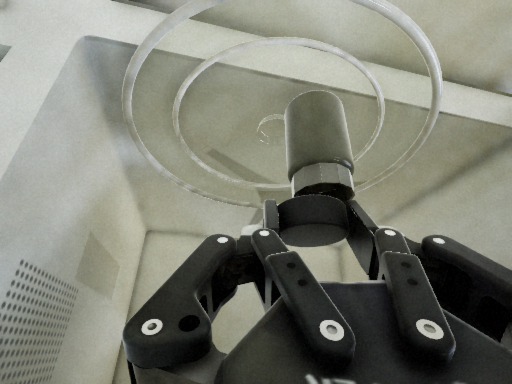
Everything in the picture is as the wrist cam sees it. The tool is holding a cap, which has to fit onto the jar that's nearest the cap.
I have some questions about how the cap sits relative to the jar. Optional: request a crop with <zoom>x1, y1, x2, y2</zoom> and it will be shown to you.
<zoom>210, 110, 380, 280</zoom>
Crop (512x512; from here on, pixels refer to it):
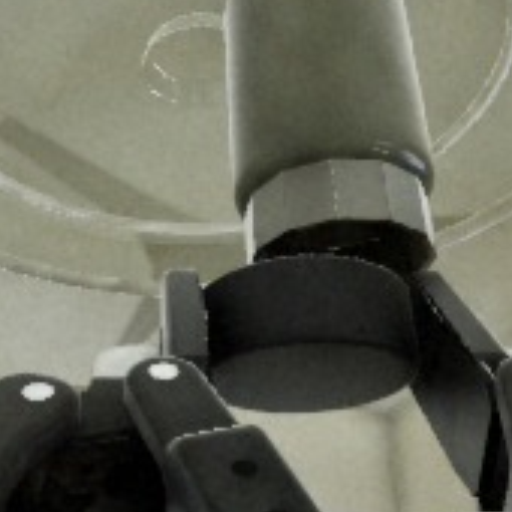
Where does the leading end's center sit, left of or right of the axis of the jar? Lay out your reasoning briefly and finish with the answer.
Leading end at [298, 301], jar at [340, 265]
Gap along the axis ≈ 6.3 mm
Pushed straight on, it lands at [295, 273]
Its miss has a component of 45.5 px left
Scale that way ≈ 5.01 px/mm
Offset = 45.5 / 5.01 = 9.1 mm
=> left
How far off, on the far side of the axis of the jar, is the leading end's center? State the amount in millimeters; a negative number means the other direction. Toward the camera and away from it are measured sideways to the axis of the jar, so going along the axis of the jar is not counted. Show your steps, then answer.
Leading end at [298, 301], jar at [340, 265]
Gap along the axis ≈ 6.3 mm
Pushed straight on, it lands at [295, 273]
Its miss has a component of 4.2 px away from the camera
Scale that way ≈ 2.26 px/mm
Offset = 4.2 / 2.26 = 1.9 mm
=> 1.9
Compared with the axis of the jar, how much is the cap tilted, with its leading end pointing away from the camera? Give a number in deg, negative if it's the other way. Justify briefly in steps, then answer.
If it were straight, the cap would be seen about 65° from end-on
It's seen about 65° from end-on
Its back end leans 65 - 65 = 0°
=> 0
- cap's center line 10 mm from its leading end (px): [302, 347]
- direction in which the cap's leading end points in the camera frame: [0.01, -0.88, 0.48]
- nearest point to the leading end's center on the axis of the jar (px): [343, 293]
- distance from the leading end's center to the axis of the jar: 9.3 mm
